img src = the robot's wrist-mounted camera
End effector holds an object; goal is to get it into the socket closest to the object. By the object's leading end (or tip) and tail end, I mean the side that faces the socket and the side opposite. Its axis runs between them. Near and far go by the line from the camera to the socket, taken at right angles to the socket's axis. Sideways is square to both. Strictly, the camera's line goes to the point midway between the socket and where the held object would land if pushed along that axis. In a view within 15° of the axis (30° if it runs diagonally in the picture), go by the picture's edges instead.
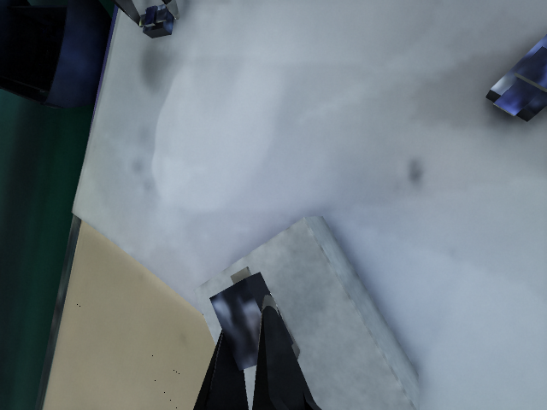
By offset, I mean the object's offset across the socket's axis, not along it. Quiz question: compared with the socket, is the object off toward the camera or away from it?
Toward it
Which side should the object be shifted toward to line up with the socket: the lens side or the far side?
the far side
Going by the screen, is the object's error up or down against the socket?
The error is up on the screen.
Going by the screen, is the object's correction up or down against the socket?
The correction is down on the screen.
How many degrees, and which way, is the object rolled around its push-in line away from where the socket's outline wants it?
2° clockwise.
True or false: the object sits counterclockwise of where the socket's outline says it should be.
False.
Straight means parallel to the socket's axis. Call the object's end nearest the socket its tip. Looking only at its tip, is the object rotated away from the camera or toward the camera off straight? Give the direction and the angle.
Toward the camera, 3°
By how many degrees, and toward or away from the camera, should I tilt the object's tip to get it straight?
3 degrees, away from the camera.
